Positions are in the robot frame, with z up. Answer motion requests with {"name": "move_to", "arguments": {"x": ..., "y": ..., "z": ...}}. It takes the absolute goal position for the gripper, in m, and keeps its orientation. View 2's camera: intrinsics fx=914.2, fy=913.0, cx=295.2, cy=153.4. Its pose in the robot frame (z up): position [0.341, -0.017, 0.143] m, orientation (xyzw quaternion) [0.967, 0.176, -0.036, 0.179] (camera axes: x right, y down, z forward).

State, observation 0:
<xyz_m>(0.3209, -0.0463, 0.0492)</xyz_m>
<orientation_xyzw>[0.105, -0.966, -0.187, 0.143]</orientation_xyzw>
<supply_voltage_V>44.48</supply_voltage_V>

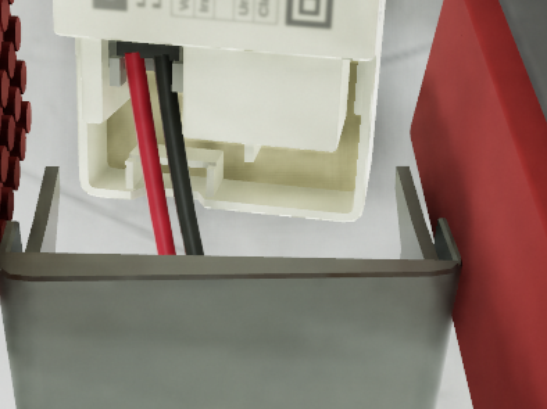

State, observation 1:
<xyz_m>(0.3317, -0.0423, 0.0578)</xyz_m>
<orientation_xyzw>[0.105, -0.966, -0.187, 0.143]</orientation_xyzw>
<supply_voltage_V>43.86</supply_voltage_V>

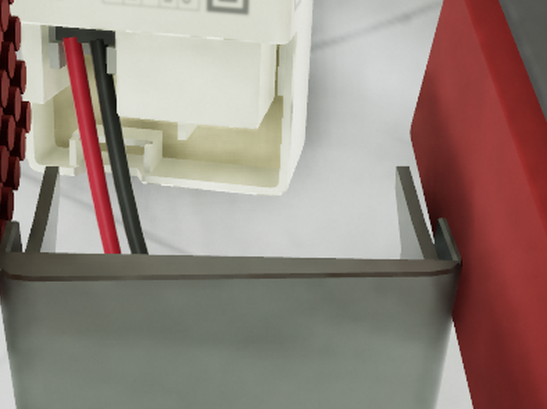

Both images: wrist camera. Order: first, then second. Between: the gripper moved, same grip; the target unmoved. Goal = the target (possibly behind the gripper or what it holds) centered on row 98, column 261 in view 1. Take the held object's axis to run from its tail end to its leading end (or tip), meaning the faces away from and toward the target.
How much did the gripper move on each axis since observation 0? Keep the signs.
(0.0108, 0.0040, 0.0086)
